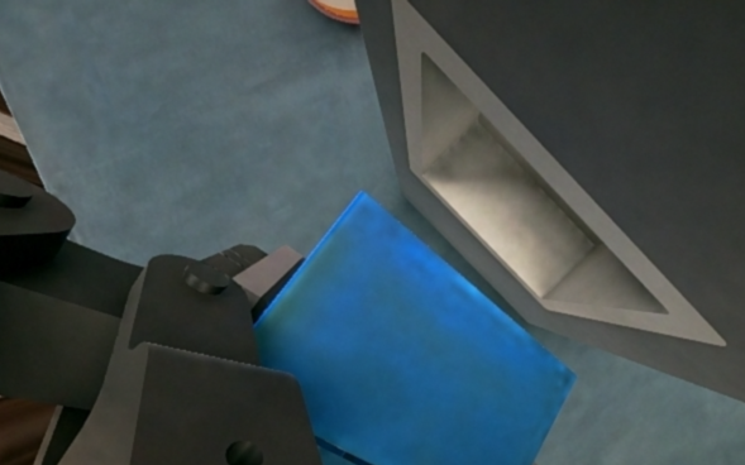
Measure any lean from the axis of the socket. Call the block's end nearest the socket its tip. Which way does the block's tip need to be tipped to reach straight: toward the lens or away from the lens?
Toward the lens, by 14.7°.

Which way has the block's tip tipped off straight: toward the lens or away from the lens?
Away from the lens, by 14.7°.

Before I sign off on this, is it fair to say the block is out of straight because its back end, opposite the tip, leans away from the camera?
No

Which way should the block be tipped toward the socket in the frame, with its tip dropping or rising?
dropping

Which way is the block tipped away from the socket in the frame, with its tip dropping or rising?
rising

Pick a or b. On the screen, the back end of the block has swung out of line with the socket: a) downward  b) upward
a
